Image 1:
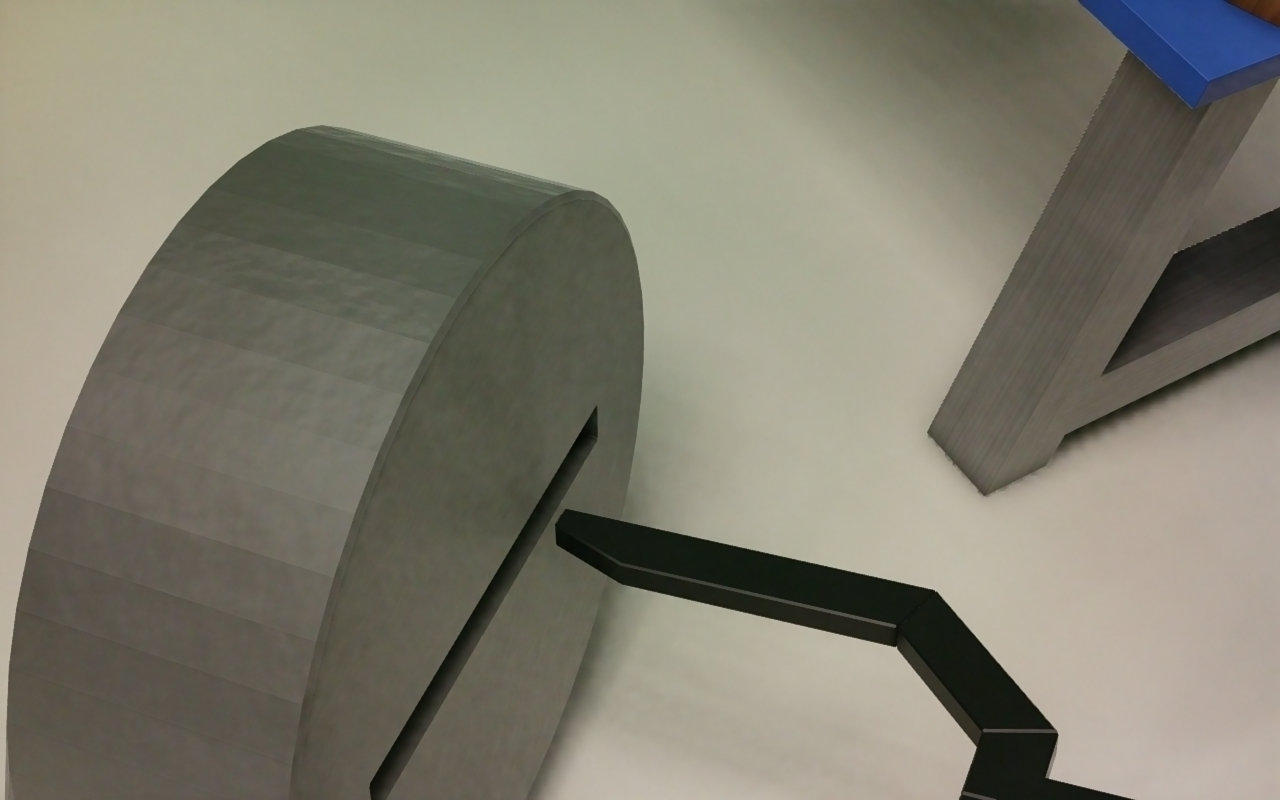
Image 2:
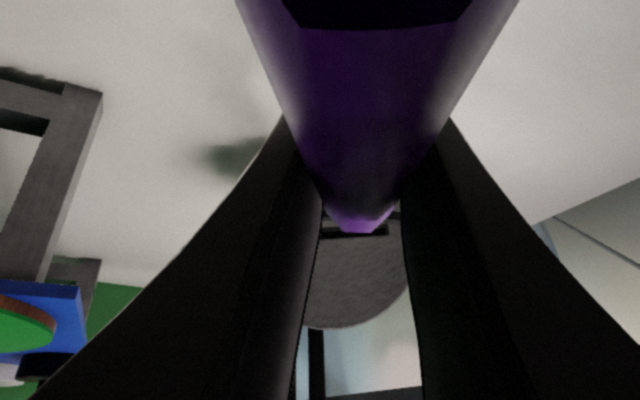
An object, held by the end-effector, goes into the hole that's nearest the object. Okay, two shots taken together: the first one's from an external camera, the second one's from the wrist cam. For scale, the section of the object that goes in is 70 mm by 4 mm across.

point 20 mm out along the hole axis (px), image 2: (326, 226)
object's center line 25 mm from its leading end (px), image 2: (355, 228)
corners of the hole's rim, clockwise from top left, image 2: (269, 231), (388, 223), (389, 235), (269, 243)
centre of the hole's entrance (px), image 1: (494, 596)
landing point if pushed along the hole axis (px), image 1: (441, 672)
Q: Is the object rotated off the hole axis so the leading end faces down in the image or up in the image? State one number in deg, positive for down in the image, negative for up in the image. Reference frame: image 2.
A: -5
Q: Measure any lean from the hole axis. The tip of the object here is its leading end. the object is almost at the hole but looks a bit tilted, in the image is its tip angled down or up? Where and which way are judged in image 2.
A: its tip is angled up.
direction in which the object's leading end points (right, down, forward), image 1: [-0.93, -0.19, 0.30]
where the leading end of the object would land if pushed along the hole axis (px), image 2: (355, 234)
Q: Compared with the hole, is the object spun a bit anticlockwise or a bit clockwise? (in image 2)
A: clockwise
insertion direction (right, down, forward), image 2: [0.07, 0.28, 0.96]
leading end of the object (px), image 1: (462, 679)
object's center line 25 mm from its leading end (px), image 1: (642, 724)
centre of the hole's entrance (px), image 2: (328, 233)
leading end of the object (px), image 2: (355, 233)
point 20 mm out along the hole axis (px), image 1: (630, 638)
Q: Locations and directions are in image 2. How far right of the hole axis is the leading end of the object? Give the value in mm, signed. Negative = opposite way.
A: 16
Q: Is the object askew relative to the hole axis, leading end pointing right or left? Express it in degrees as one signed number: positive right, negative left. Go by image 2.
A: 1
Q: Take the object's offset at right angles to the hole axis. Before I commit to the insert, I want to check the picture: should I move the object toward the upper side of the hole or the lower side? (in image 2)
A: Move it toward the upper side in the picture.
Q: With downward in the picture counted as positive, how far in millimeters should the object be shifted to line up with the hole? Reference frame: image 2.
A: -1 mm
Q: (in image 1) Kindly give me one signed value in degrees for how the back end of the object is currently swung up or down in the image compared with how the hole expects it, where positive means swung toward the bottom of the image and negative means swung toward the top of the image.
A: -4°
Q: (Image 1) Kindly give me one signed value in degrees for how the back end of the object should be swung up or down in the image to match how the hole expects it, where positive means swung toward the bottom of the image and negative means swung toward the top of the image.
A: +4°
